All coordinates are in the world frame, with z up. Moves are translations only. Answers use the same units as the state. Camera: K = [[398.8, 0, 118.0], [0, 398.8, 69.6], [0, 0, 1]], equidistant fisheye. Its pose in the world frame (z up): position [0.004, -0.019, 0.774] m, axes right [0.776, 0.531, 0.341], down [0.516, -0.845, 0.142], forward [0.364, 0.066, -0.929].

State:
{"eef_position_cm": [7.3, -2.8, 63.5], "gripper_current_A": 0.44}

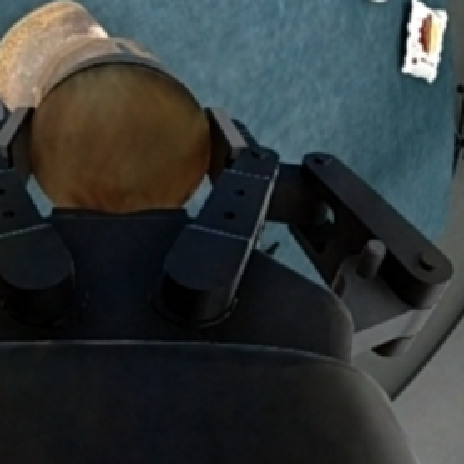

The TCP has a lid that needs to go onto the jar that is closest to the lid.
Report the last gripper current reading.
0.44 A
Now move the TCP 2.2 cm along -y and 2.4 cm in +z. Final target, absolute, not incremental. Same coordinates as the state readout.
[7.3, -5.0, 65.9]
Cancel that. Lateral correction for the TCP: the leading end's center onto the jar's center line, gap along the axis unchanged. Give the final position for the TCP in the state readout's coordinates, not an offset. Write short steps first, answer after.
Now at [7.3, -2.8, 63.5]
Move by [-0.4, 0.7, 0.0]
x: 7.3 - 0.4 = 6.9
y: -2.8 + 0.7 = -2.1
z: 63.5 + 0.0 = 63.5
So: [6.9, -2.1, 63.5]
